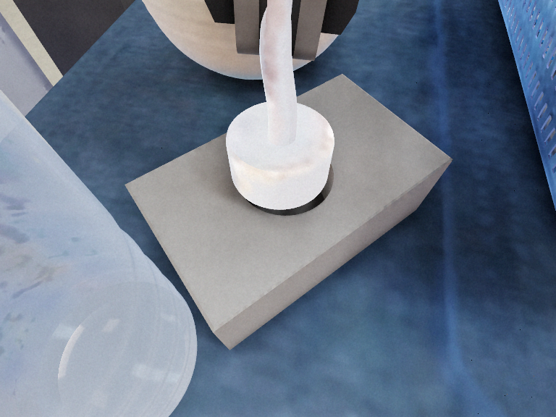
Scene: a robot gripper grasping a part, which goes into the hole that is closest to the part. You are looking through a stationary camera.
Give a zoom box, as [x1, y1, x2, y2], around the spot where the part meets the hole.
[90, 20, 400, 330]
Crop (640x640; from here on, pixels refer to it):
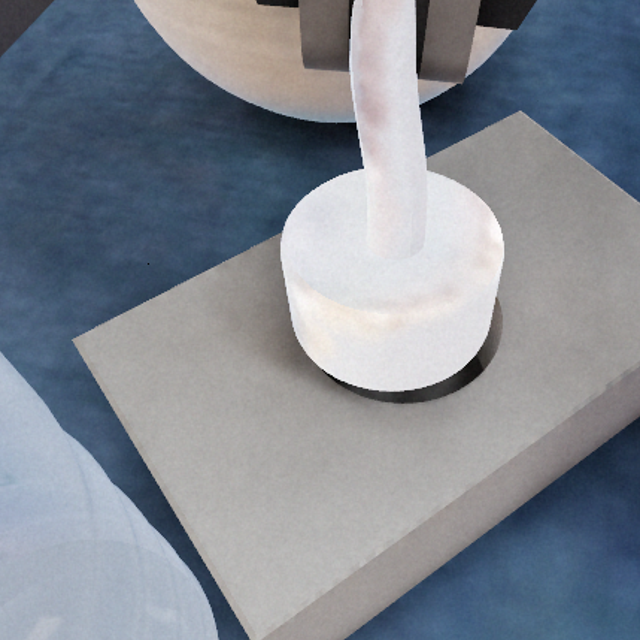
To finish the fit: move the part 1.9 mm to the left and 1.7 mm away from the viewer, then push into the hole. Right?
No. That move goes the wrong way. Tilt the part's top 4.0 degrees toward the viewer, pivoting on its bottom. Shift the part 1.9 mm to the right and 1.7 mm away from the viewer. Then slide it straight in.
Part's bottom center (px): (391, 315)
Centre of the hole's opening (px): (402, 316)
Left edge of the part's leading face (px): (294, 312)
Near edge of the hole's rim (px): (401, 403)
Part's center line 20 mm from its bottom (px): (393, 215)
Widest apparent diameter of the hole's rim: 200 px
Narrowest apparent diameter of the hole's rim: 161 px
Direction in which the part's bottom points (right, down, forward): [-0.01, 0.57, 0.82]
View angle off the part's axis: 41.0 degrees
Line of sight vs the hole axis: 37.0 degrees
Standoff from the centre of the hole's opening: 2.4 mm
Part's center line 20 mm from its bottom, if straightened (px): (392, 223)
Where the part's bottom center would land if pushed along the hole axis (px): (390, 324)
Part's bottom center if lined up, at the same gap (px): (402, 307)
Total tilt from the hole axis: 4.0 degrees
